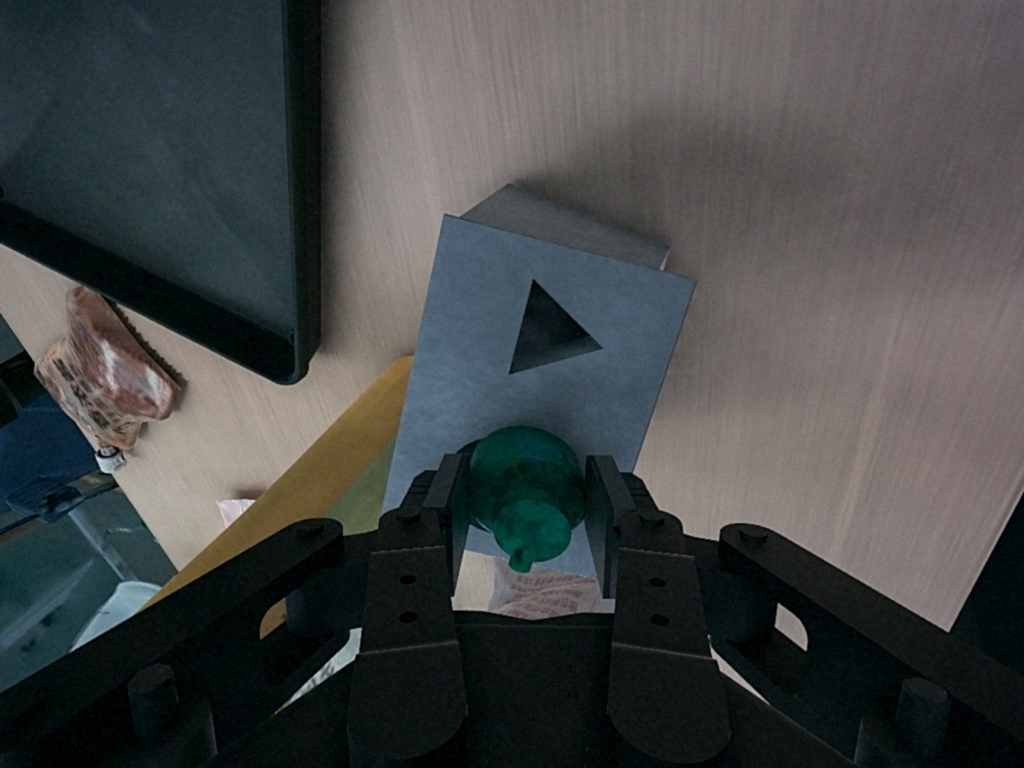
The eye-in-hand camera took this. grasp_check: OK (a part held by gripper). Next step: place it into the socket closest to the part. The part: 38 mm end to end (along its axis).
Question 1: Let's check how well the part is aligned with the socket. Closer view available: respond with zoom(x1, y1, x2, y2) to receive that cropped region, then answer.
zoom(380, 310, 640, 570)
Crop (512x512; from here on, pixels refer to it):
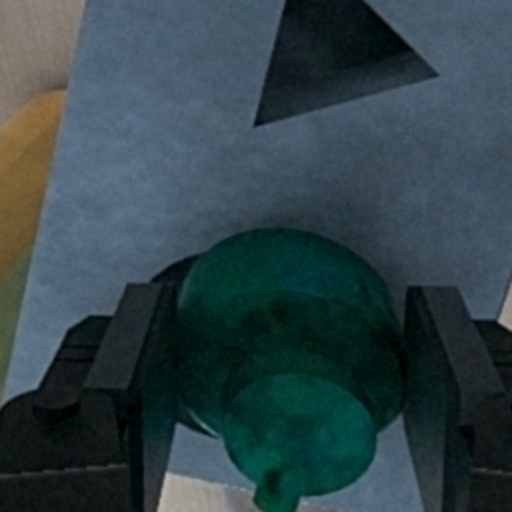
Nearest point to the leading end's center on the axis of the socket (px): (249, 350)
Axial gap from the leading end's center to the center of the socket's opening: 0 mm
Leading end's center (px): (289, 315)
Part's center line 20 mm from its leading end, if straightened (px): (293, 374)

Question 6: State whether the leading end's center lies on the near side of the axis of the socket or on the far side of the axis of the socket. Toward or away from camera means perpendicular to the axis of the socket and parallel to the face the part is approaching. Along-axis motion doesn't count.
Near side

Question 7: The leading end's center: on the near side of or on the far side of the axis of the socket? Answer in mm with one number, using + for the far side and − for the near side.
-6
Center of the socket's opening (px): (249, 349)
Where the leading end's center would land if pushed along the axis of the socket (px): (289, 314)
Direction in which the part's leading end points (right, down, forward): [-0.01, -0.28, 0.96]
